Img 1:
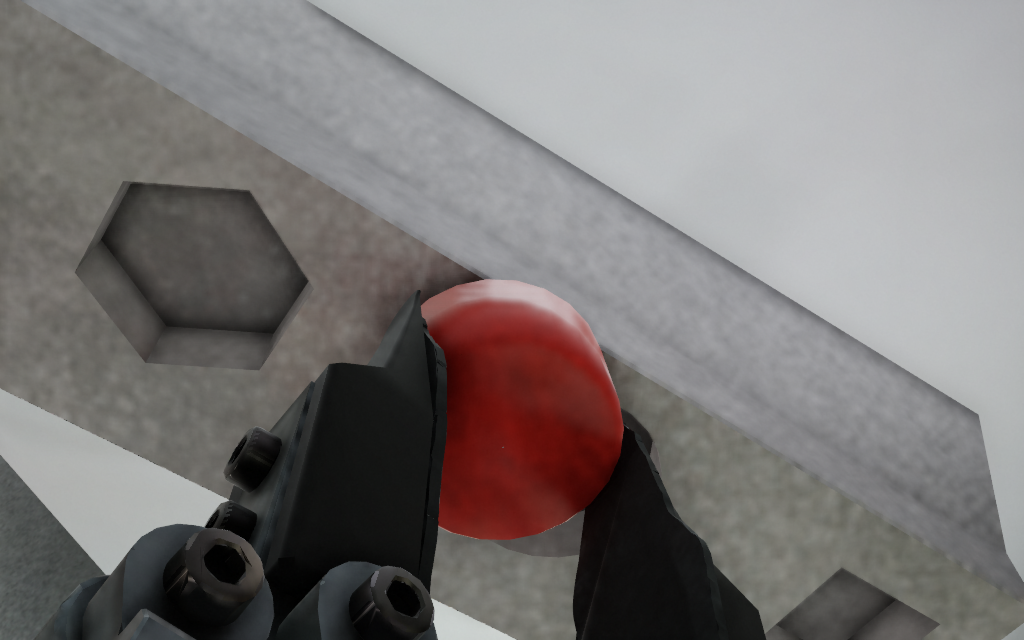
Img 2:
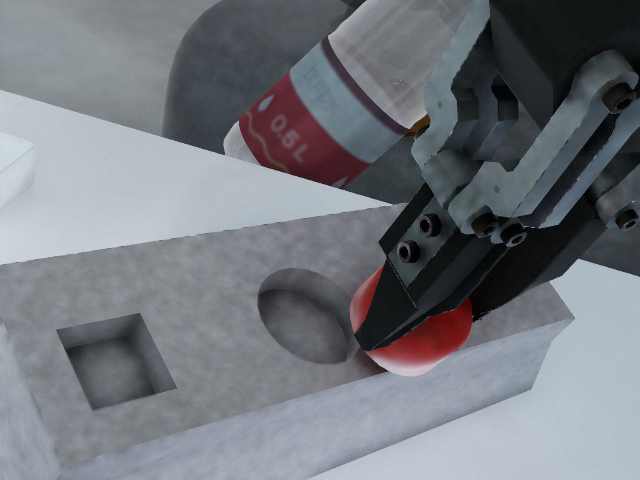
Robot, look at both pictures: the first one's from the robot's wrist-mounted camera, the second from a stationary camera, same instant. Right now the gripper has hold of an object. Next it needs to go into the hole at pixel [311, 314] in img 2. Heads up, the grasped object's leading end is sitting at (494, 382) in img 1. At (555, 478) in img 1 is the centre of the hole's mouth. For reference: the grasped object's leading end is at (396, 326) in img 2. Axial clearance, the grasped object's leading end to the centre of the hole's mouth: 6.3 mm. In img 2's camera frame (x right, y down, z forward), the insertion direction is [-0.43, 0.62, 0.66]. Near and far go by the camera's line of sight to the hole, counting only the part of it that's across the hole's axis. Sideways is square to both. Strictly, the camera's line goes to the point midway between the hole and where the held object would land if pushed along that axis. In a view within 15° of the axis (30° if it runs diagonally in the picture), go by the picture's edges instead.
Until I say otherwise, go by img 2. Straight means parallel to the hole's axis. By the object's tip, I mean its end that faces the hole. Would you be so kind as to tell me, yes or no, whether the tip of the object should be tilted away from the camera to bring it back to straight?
No
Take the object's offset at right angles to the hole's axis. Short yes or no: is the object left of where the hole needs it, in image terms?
No
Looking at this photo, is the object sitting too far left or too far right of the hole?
It's sitting too far right.
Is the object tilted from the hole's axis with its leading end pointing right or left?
left
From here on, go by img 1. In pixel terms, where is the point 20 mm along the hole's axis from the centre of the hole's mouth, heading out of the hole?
(560, 570)
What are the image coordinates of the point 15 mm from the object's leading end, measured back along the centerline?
(501, 437)
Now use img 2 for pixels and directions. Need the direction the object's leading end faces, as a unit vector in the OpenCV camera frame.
[-0.48, 0.51, 0.71]
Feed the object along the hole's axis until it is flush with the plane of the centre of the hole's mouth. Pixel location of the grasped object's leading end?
(386, 338)
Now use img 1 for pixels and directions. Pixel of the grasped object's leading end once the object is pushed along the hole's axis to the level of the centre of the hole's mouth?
(494, 358)
